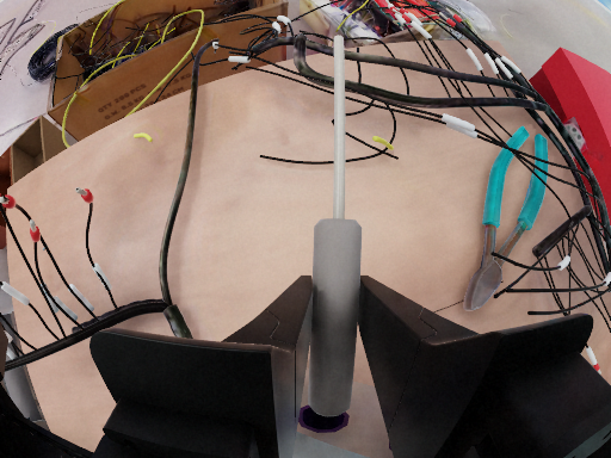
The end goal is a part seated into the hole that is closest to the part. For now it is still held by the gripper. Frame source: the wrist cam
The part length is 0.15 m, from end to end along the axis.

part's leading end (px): (329, 408)
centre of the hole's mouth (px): (322, 416)
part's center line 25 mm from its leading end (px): (332, 352)
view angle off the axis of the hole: 53.4°
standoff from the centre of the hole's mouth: 6.5 mm
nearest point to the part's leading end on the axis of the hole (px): (323, 404)
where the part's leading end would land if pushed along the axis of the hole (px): (327, 420)
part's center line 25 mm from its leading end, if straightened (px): (334, 353)
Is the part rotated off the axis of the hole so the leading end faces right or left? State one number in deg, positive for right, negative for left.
1.5
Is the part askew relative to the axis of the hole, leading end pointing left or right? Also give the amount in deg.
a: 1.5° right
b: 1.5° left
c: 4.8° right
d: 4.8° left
a
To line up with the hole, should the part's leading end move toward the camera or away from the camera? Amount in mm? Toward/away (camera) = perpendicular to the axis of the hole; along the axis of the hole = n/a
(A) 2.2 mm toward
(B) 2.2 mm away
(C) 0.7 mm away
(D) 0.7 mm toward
B
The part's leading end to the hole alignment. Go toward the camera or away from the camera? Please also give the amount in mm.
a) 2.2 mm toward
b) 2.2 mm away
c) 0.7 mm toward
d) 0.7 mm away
b
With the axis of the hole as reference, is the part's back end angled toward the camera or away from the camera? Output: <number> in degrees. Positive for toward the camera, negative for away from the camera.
-0.9
